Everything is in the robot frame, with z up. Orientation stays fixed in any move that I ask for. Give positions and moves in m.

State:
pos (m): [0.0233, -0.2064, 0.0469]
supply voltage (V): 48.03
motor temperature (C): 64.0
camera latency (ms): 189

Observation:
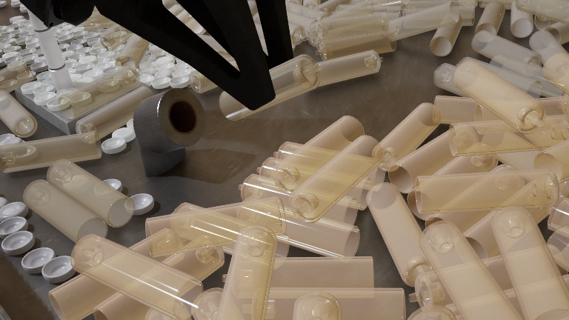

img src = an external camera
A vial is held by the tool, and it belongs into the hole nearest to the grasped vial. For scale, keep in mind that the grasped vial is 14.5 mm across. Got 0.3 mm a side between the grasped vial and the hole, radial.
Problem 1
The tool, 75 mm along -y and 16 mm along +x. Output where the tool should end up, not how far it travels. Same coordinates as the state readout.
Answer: [0.0393, -0.2814, 0.0469]
